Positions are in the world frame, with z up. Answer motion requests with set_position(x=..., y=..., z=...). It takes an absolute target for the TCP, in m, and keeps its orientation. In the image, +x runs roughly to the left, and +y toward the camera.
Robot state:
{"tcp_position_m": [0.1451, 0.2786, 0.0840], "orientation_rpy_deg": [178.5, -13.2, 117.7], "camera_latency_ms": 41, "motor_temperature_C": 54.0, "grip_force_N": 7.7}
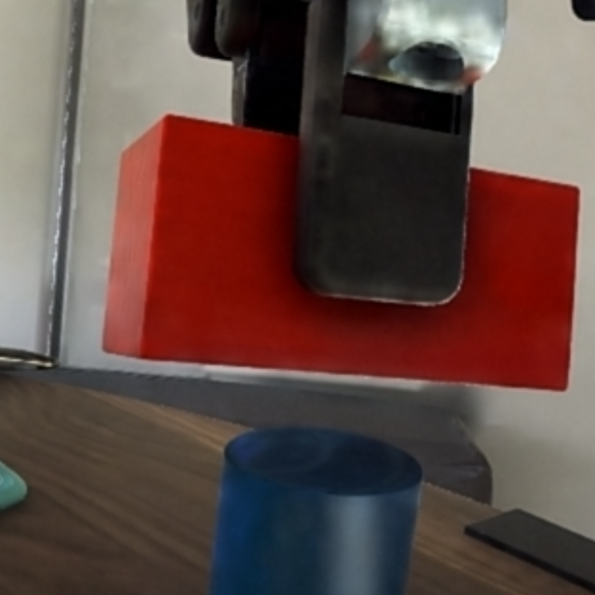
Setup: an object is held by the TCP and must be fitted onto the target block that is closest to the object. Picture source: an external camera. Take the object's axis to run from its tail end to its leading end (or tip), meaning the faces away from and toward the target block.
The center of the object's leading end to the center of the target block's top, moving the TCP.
set_position(x=0.1451, y=0.2747, z=0.0702)
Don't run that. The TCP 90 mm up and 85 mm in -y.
set_position(x=0.1451, y=0.1936, z=0.1740)
